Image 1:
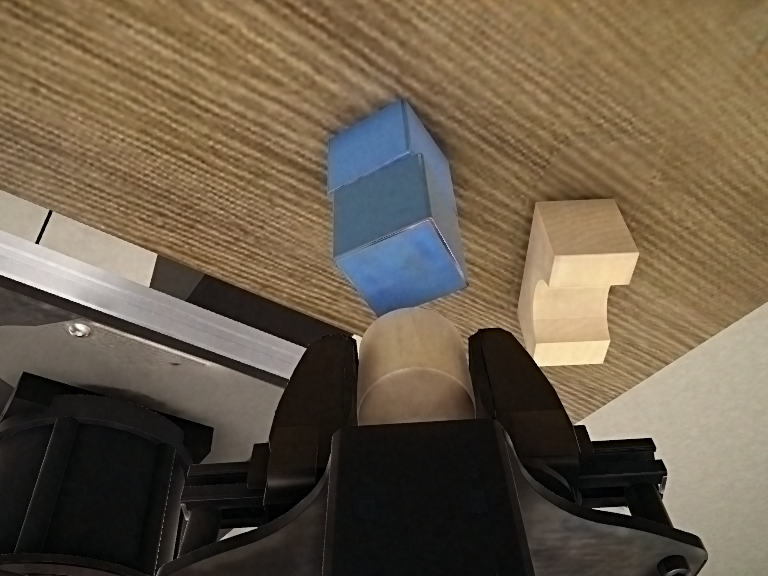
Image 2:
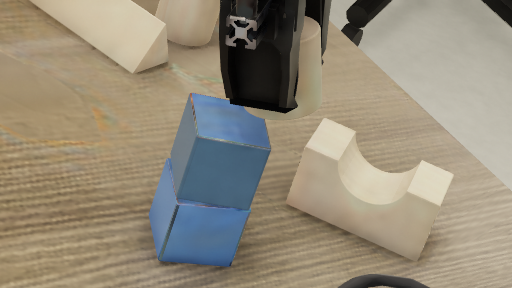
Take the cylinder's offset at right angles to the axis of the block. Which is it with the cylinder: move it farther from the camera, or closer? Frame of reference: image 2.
Move it farther from the camera, 1.3 mm.

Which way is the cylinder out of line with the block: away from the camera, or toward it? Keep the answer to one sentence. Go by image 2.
It is out of line toward the camera.

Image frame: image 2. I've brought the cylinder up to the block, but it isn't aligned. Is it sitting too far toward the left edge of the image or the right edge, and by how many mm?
The right edge, 16.2 mm

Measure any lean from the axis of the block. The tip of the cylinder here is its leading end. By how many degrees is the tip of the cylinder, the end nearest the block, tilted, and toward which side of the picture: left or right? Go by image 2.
20° to the right
